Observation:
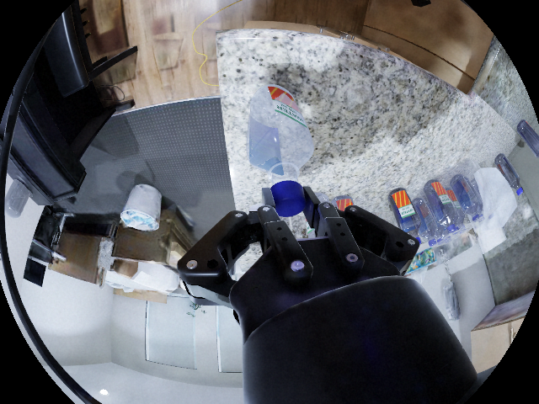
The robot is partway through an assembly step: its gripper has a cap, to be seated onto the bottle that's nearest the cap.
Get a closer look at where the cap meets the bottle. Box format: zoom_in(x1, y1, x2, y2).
zoom_in(240, 140, 340, 240)
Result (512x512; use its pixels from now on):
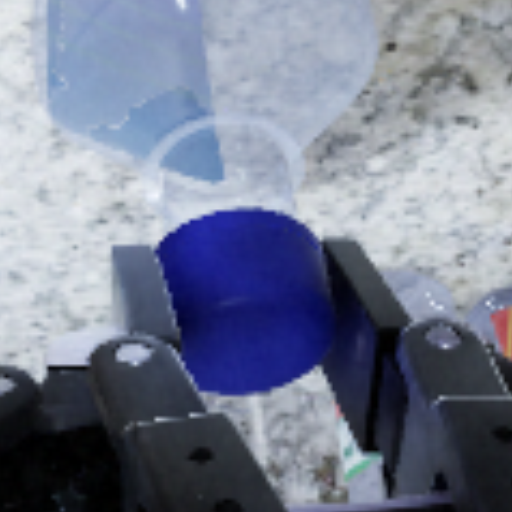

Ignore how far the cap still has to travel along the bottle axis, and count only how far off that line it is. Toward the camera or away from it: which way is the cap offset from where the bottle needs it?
Toward

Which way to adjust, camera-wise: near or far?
Far.

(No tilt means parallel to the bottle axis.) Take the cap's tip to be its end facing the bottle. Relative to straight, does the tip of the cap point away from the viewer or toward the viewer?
away

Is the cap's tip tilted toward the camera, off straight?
No.

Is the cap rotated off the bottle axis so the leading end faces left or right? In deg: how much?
Left, 1°

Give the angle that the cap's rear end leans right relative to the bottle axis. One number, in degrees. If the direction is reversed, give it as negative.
+1

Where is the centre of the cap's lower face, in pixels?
(234, 266)

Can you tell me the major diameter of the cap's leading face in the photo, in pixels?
178 px

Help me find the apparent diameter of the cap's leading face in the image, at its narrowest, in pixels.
112 px

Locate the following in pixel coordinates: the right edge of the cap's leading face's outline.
(322, 252)

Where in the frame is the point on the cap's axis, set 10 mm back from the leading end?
(242, 312)

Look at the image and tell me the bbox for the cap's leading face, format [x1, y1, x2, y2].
[145, 205, 322, 320]

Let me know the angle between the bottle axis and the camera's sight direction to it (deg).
52°

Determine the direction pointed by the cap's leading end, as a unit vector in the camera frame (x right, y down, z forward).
[-0.08, -0.79, 0.60]

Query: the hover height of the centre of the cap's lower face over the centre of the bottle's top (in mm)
8 mm

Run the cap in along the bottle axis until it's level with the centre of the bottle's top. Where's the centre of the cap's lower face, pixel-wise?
(228, 229)
